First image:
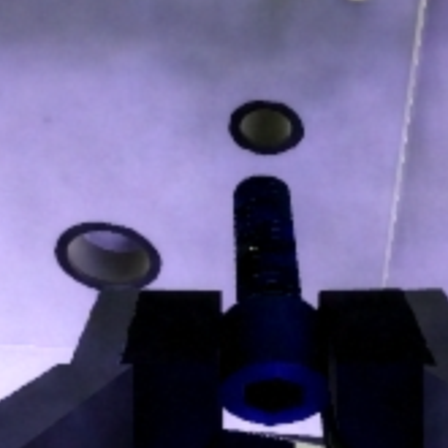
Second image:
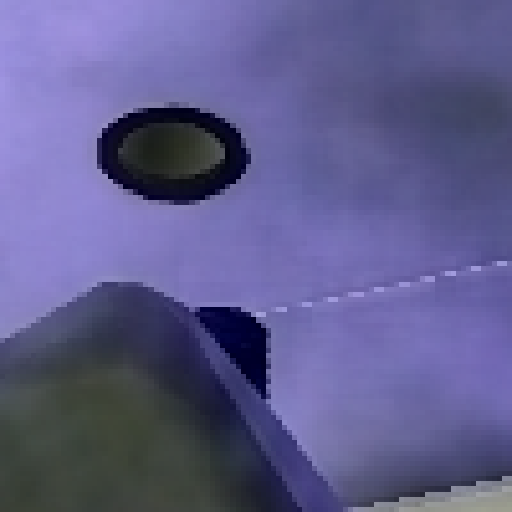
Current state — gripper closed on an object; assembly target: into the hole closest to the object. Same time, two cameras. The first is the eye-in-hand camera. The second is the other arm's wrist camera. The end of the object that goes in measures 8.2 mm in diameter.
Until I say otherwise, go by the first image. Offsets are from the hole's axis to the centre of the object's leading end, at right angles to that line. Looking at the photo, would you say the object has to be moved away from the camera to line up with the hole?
Yes
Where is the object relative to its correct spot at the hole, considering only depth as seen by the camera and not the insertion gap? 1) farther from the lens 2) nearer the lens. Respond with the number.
2
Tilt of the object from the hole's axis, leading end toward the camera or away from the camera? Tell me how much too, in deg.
0 degrees
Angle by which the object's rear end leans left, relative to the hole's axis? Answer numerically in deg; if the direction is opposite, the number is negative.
-5
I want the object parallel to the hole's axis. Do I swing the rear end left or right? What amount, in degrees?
Left, 5 degrees
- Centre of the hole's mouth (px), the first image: (265, 128)
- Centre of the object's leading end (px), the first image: (261, 191)
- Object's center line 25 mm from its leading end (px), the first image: (271, 367)
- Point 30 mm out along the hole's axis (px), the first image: (260, 289)
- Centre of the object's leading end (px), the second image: (218, 331)
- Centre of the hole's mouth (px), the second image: (172, 154)
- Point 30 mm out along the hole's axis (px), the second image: (148, 478)
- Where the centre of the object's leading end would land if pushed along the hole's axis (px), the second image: (230, 140)
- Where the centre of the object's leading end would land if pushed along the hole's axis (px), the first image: (264, 105)
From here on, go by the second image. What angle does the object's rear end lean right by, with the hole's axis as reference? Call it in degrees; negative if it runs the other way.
2
